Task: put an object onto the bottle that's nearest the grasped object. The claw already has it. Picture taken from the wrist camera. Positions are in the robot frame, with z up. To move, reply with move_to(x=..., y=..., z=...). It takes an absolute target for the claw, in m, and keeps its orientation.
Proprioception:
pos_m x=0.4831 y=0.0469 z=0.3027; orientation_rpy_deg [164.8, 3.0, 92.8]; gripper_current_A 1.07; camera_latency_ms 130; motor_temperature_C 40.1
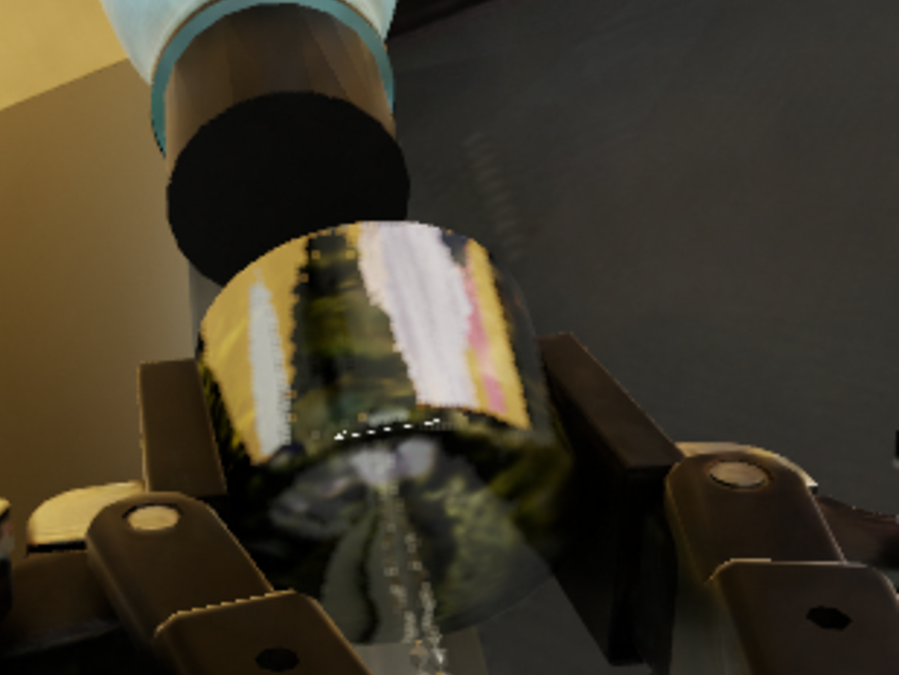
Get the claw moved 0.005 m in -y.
move_to(x=0.4831, y=0.0419, z=0.3027)

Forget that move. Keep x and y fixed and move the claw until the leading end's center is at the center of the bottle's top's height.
move_to(x=0.4831, y=0.0469, z=0.2675)
